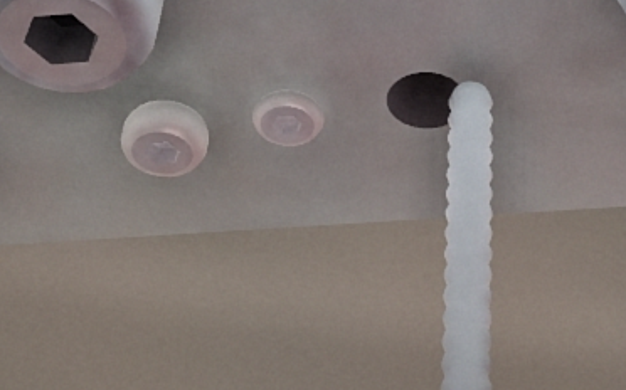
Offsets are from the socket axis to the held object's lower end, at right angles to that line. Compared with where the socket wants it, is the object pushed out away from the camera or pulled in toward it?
Pulled in
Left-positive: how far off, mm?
-3.4 mm
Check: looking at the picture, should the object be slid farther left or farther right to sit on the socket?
Farther left
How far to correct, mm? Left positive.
3.4 mm
